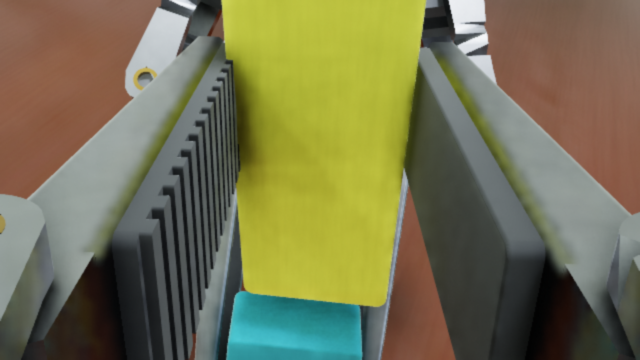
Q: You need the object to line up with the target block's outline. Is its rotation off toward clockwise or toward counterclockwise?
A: It's off toward clockwise.

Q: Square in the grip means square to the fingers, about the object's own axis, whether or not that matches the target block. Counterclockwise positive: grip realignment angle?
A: +6°

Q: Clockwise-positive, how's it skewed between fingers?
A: +6°

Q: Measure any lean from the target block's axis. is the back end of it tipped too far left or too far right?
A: left

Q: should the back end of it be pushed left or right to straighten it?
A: right

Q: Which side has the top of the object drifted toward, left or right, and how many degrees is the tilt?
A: Left, 7°

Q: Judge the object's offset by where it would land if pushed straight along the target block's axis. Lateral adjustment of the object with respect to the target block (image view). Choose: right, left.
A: Left

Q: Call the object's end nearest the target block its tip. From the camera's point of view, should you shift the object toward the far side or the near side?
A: The near side
